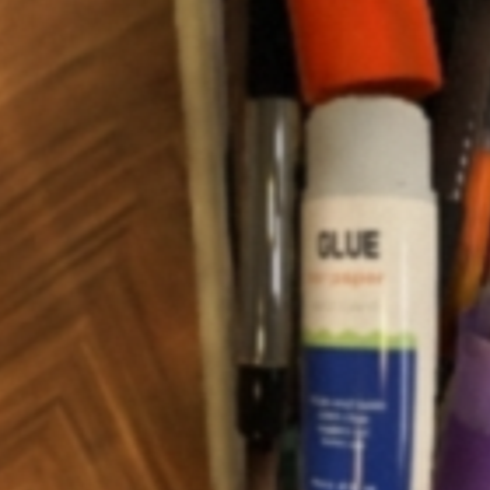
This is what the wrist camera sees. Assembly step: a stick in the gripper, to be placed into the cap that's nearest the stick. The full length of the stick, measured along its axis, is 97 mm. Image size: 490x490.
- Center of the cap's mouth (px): (373, 93)
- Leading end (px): (366, 109)
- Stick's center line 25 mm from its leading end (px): (371, 229)
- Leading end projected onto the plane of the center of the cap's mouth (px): (364, 95)
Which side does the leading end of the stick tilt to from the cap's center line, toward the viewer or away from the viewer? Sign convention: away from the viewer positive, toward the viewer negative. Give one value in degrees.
5
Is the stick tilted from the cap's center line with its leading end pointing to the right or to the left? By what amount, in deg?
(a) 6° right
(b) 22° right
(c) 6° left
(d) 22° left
a
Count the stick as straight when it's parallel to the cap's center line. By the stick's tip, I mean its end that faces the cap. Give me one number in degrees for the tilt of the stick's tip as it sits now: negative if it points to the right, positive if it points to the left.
-6°
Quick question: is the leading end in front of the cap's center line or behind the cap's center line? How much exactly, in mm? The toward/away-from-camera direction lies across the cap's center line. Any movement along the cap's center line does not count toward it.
Hard to tell from this view: probably between 4.0 mm in front and 10.0 mm behind. I'd look again from closer, or from another side.
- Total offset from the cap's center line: 1.9 mm
